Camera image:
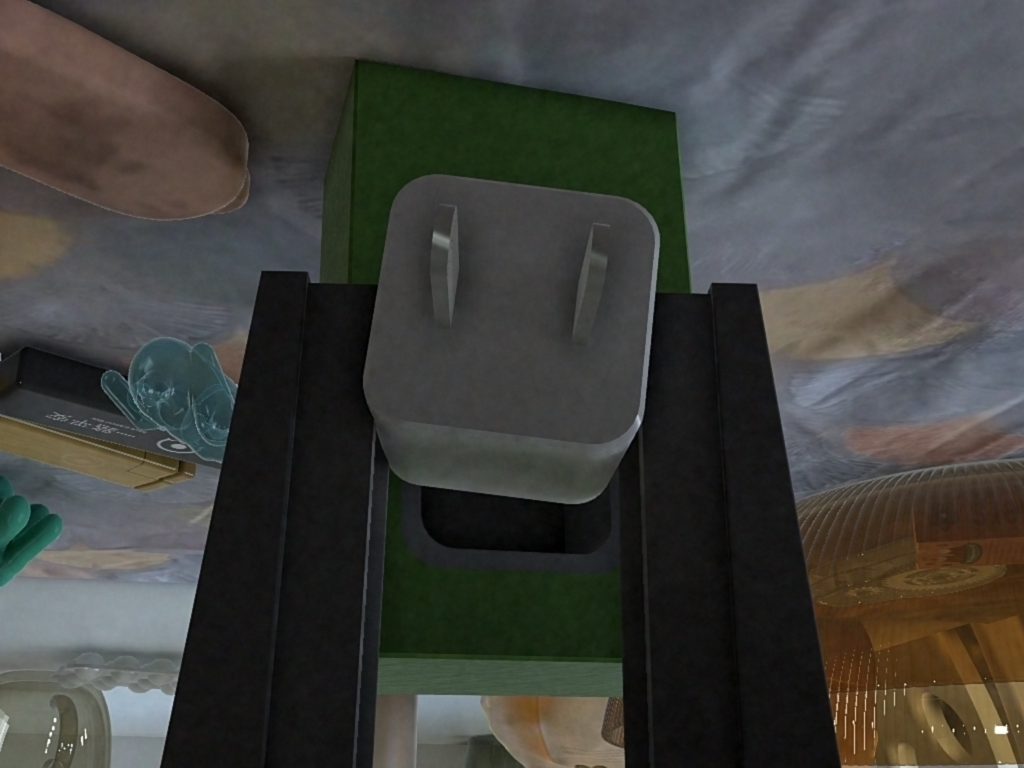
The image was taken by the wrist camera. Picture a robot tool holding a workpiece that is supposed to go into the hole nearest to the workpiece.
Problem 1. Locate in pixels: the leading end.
(507, 387)
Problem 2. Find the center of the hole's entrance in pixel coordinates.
(516, 457)
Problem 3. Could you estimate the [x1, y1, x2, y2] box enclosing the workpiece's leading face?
[379, 272, 628, 509]
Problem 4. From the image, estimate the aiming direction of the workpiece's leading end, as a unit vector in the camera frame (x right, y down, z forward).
[-0.03, 0.28, 0.96]
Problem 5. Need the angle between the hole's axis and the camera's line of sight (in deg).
24.4°
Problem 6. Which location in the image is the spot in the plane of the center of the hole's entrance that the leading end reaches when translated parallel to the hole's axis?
(455, 455)
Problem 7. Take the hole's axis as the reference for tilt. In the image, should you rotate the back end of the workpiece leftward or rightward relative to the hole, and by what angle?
Rightward, 14.2°
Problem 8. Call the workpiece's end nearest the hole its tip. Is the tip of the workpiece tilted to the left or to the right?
The tip is tilted to the right.
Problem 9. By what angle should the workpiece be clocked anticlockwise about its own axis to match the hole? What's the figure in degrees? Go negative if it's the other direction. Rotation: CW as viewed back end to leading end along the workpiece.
7.3
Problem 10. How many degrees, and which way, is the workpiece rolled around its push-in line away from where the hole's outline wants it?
7.3° clockwise.
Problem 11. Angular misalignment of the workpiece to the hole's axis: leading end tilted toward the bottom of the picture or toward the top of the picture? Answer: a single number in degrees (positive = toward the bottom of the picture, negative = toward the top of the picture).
-5.9
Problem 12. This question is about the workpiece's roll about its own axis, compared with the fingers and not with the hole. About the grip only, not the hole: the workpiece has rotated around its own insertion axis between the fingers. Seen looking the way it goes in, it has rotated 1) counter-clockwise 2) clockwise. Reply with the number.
2
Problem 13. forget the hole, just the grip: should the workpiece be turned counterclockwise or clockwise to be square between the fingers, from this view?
counterclockwise
